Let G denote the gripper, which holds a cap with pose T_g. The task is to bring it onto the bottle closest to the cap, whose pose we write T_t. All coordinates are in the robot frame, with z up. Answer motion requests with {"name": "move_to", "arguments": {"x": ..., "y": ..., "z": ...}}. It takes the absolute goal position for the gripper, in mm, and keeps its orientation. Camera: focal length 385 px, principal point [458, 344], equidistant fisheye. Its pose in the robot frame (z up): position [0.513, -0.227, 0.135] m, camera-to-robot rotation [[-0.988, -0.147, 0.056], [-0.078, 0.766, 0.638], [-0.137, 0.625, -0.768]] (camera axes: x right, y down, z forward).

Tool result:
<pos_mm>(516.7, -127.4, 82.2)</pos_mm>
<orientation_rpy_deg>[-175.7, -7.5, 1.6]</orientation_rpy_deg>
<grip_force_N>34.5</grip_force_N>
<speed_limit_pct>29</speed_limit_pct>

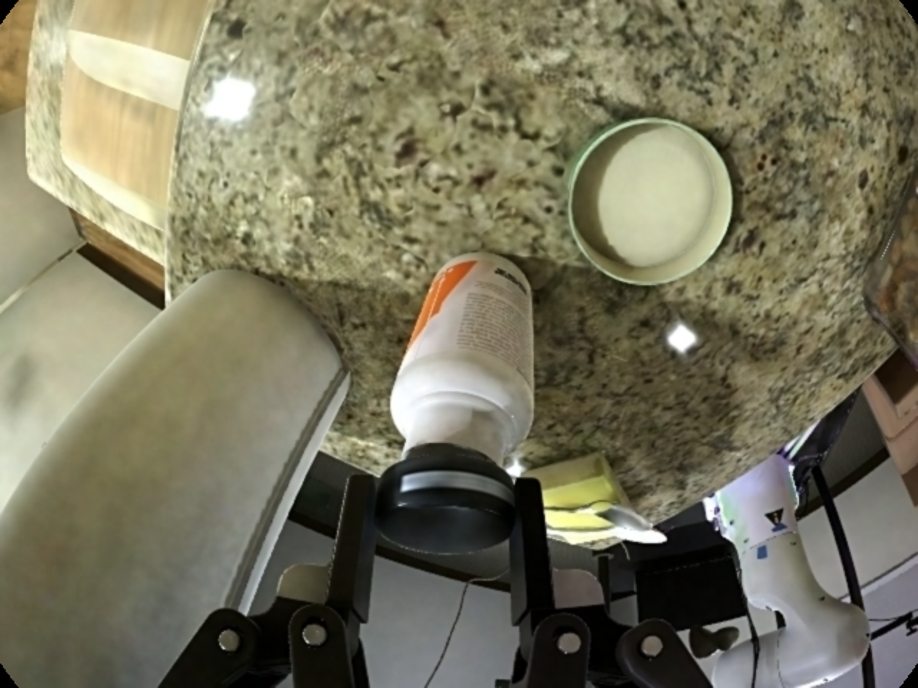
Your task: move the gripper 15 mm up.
{"name": "move_to", "arguments": {"x": 516.7, "y": -127.4, "z": 97.2}}

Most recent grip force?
34.5 N
